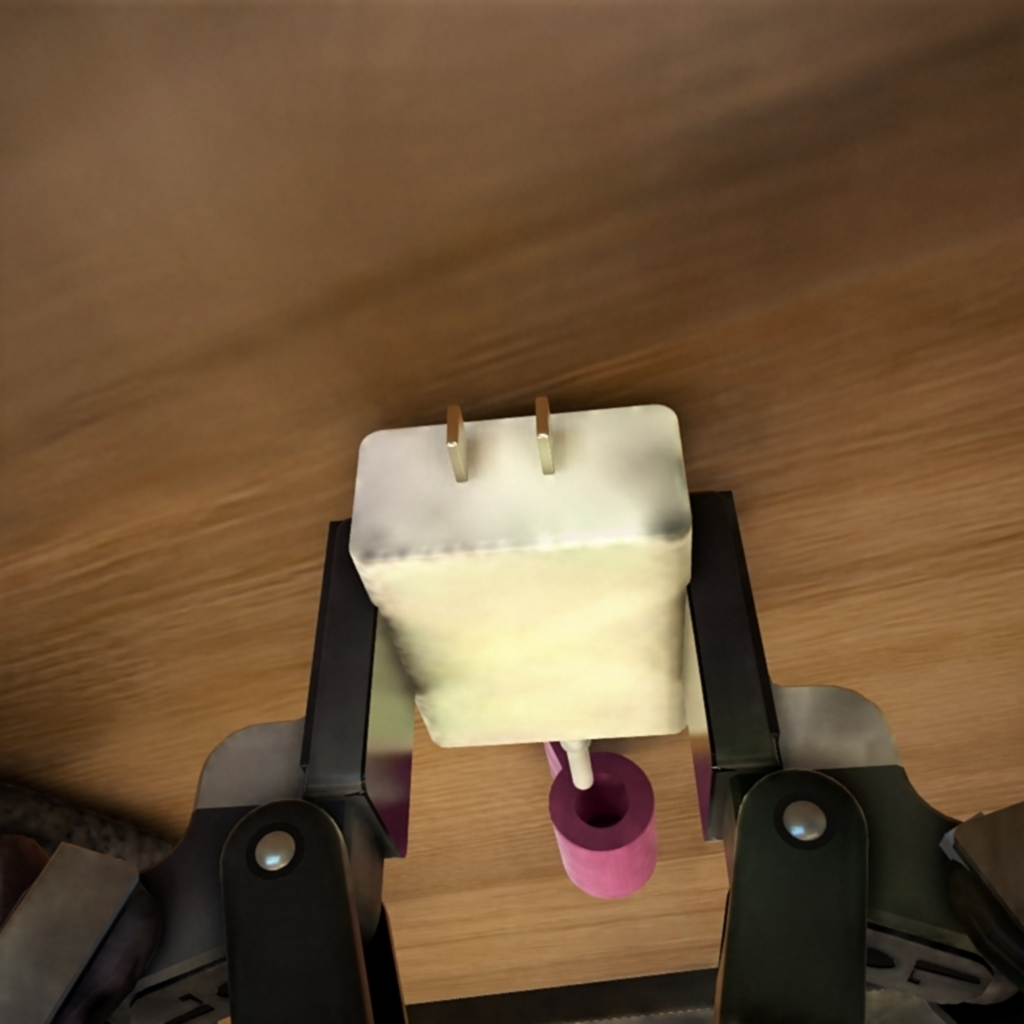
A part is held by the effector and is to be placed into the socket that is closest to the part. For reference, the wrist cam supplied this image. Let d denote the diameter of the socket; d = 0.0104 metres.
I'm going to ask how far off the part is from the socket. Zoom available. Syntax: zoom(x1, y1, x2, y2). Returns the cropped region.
zoom(500, 650, 700, 850)
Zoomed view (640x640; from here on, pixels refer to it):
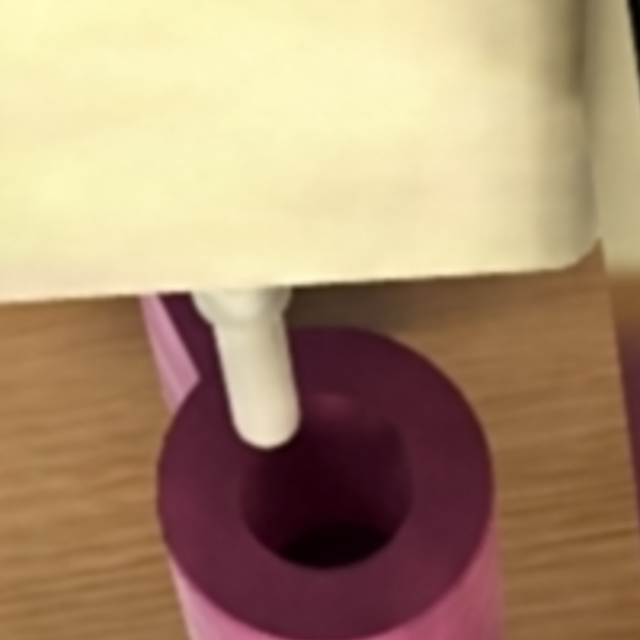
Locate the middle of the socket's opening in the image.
(323,479)
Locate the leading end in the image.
(266,415)
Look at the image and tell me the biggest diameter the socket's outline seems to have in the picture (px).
182 px
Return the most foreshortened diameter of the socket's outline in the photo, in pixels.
173 px
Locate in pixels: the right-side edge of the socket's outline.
(413,464)
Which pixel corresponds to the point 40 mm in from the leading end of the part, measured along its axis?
(203,72)
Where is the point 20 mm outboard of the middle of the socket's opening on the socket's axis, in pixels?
(298,330)
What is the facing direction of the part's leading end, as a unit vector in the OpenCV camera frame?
[0.13, 0.61, 0.79]
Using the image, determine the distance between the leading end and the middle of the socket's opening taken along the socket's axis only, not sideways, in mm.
5 mm
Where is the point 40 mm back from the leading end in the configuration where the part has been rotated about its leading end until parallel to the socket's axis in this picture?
(199,69)
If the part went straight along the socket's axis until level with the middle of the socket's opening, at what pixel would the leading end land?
(273,449)
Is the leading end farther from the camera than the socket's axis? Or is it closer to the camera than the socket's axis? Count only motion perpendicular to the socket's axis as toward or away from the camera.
Farther
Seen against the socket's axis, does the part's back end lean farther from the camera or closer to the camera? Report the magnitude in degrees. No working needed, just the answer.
0°
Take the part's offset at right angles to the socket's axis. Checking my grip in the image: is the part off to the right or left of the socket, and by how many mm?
Left, 3 mm
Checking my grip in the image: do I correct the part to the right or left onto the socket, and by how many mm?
Right, 3 mm
